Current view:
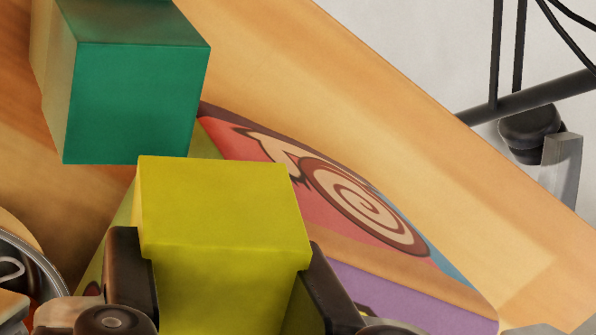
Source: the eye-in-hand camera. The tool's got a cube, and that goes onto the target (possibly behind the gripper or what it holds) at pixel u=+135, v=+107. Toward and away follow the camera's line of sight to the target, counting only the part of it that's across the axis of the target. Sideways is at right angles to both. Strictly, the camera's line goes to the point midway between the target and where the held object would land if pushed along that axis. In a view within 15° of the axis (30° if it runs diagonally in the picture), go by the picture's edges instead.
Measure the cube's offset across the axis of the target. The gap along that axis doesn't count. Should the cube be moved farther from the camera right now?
No

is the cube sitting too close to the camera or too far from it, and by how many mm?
too far from the camera, 16 mm

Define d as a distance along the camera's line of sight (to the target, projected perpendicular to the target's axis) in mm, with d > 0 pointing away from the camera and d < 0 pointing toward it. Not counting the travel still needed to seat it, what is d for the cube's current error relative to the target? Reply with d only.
16

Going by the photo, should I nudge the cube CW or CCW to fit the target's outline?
Nudge it 4° CW.

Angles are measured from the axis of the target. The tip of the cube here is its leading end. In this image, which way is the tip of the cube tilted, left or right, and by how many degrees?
Right, 12 degrees

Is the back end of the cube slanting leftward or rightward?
It slants leftward.
